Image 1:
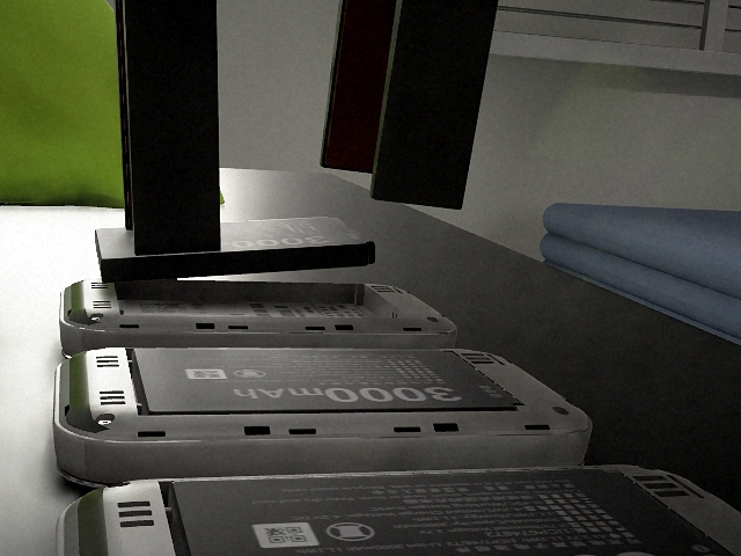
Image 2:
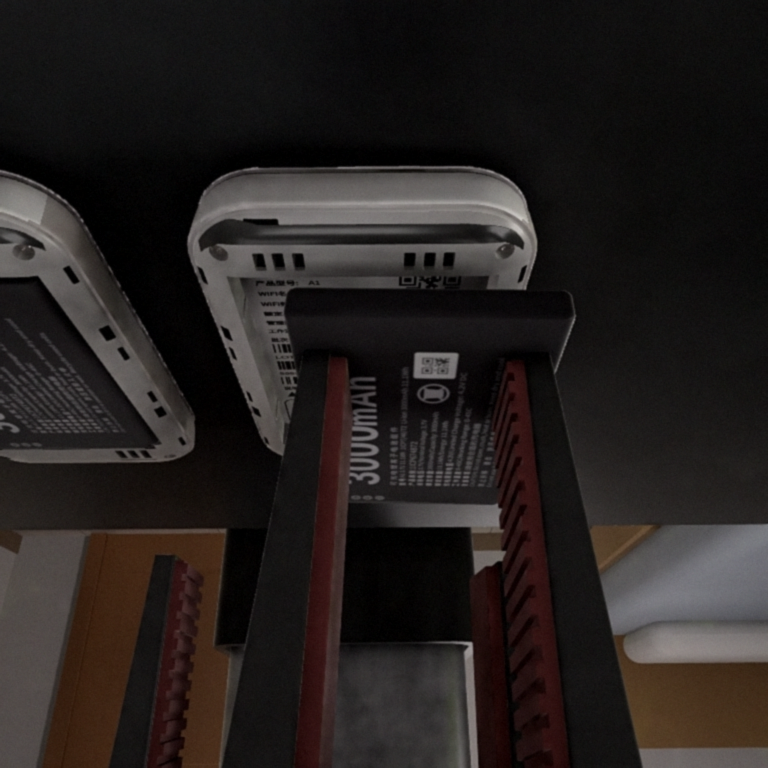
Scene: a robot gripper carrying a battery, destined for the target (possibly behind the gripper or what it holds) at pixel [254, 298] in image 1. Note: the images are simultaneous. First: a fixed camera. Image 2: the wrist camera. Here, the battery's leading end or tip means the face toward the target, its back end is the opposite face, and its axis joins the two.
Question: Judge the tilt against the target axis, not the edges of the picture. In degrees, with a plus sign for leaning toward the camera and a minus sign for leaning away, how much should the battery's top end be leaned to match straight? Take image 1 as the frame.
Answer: -3°
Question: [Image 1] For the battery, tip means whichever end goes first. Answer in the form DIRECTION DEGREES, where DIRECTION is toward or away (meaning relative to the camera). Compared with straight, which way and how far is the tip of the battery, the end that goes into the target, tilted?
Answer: away 3
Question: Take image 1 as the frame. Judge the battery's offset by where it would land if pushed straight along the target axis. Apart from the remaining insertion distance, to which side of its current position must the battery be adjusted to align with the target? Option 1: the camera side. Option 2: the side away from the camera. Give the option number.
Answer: 1
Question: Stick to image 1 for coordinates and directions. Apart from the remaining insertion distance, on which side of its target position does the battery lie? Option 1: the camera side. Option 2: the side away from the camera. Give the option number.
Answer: 2
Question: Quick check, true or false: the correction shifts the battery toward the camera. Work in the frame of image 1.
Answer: True
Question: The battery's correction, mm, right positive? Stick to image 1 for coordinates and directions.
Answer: 7.4 mm
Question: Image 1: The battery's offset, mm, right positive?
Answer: -7.4 mm
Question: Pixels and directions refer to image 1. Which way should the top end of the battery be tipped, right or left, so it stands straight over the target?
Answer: It should be tipped right.
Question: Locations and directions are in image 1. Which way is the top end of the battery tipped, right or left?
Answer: It's tipped left.
